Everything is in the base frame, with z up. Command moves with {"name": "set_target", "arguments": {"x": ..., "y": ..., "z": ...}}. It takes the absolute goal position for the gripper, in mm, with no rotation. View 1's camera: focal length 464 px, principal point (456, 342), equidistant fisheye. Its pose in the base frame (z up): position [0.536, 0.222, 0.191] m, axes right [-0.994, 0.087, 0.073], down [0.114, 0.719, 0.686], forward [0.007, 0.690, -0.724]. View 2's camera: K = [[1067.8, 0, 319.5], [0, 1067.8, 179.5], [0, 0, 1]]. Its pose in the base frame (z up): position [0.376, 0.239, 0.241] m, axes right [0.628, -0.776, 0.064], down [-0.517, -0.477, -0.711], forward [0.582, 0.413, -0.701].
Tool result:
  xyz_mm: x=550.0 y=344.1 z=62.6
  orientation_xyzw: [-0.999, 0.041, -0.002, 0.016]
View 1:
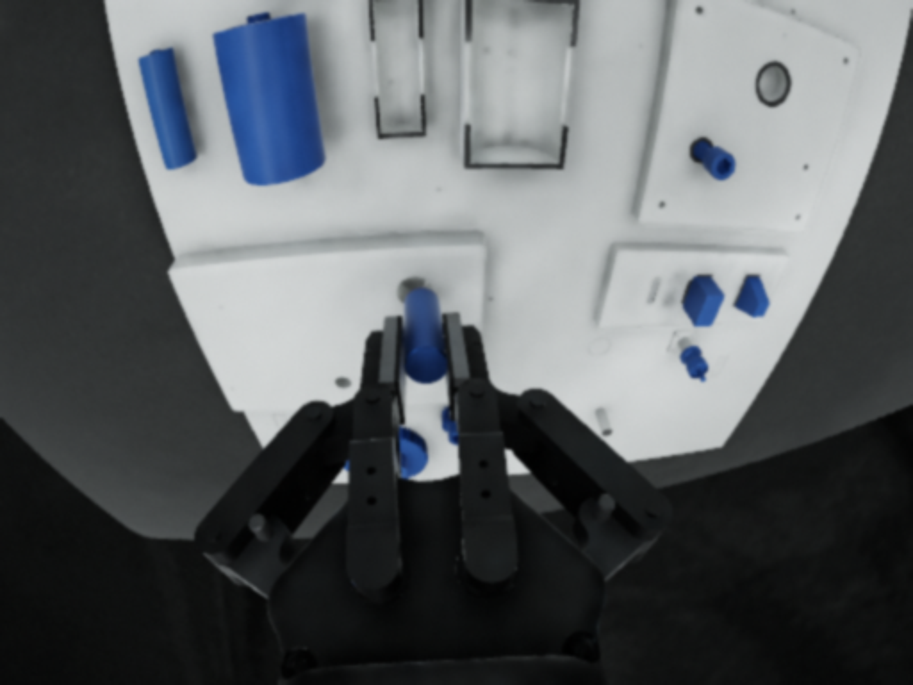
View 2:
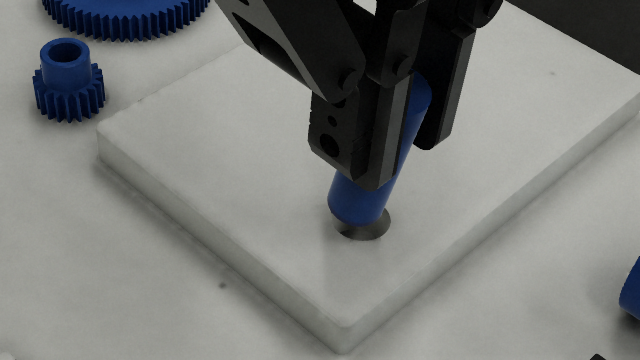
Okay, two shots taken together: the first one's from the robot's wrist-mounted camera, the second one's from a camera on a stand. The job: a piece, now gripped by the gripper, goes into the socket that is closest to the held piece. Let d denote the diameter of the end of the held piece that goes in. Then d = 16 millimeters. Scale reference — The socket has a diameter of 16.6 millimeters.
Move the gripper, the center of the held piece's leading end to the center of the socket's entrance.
{"name": "set_target", "arguments": {"x": 552.9, "y": 343.4, "z": 54.8}}
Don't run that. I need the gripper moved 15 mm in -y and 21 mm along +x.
{"name": "set_target", "arguments": {"x": 571.0, "y": 329.1, "z": 62.6}}
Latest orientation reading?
[-0.999, 0.041, -0.002, 0.016]
